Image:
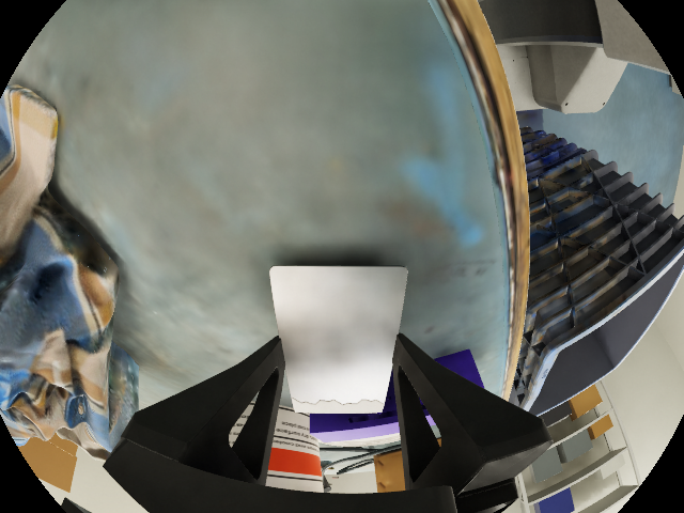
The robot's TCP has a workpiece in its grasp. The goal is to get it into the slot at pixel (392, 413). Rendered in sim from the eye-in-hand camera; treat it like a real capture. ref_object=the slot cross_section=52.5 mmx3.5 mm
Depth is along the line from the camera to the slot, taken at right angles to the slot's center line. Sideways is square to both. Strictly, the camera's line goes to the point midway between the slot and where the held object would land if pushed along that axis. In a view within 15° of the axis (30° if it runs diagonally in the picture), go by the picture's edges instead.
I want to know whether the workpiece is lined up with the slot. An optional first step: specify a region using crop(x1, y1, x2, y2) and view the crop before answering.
crop(100, 163, 450, 513)
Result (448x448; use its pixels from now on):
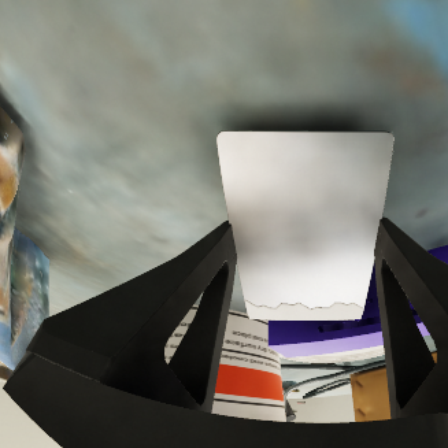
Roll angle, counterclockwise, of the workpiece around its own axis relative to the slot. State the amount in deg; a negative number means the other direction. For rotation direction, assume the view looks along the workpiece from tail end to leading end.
-1
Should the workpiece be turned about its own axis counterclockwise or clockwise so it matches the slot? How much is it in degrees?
Counterclockwise, 1°
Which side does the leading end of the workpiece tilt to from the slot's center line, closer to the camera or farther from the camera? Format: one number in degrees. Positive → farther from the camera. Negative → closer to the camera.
-8
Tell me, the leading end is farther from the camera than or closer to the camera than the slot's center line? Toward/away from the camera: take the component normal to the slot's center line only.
Farther
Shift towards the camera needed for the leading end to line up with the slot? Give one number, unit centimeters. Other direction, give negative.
1.4
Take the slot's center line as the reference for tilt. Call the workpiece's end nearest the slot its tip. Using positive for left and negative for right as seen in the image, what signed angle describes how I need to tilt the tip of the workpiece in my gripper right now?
-18°
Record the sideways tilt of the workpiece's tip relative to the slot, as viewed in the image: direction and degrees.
Left, 18°
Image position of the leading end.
(305, 319)
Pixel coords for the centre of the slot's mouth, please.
(373, 320)
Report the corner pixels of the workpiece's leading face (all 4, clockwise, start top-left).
(249, 315), (360, 315), (361, 319), (249, 319)
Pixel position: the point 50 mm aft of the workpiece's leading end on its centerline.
(305, 244)
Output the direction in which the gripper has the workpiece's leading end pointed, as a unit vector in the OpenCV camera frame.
[-0.01, 0.92, 0.40]
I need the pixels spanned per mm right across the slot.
2.2
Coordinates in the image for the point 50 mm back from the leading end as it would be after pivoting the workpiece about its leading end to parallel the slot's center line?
(268, 275)
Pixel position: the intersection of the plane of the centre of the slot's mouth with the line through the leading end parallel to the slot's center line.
(310, 325)
